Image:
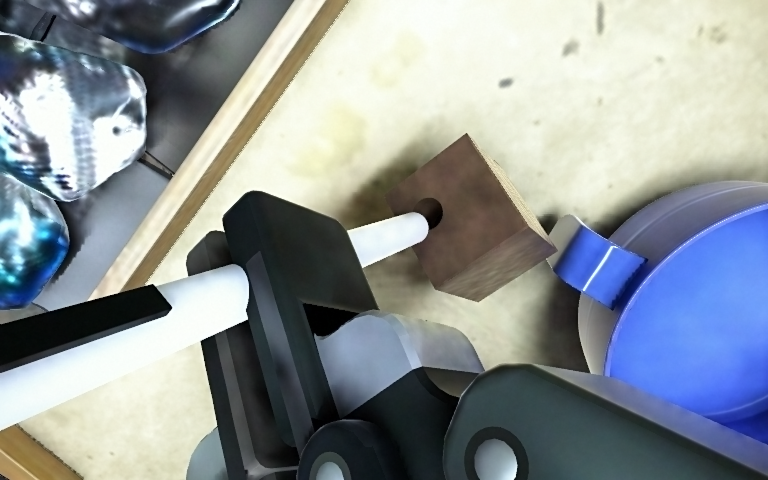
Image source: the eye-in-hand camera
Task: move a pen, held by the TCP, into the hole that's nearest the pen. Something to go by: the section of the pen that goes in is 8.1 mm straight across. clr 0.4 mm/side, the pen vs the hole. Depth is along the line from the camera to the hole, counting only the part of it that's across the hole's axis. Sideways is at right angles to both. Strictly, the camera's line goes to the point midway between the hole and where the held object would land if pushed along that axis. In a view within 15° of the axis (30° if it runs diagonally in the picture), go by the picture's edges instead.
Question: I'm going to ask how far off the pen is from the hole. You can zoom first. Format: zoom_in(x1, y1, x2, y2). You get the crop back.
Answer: zoom_in(330, 160, 470, 300)
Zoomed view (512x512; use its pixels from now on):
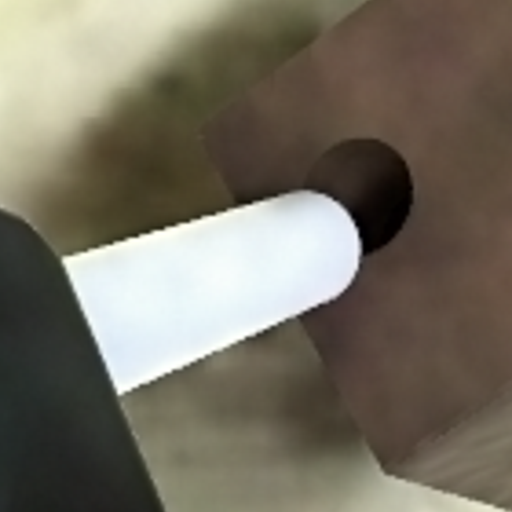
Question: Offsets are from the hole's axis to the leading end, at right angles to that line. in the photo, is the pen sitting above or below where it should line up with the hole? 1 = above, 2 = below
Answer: 2
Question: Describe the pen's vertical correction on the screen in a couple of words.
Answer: Move it up
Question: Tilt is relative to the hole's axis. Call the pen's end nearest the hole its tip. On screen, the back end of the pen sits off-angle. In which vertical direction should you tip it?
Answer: Up
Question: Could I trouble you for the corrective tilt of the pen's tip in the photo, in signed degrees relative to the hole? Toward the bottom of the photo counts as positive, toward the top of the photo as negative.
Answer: +14.5°
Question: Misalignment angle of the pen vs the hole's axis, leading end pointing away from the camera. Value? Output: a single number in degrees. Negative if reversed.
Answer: 14.4
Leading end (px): (312,245)
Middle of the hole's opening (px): (355,197)
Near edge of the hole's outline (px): (404,222)
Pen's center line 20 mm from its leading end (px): (207,284)
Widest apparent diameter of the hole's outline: 123 px
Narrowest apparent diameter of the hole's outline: 108 px
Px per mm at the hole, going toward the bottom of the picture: 13.6
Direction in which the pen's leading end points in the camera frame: [0.38, -0.14, 0.91]
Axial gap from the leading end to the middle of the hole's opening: 4 mm
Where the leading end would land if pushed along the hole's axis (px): (334,256)
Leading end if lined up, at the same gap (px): (334,185)
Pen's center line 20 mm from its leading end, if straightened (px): (178,178)
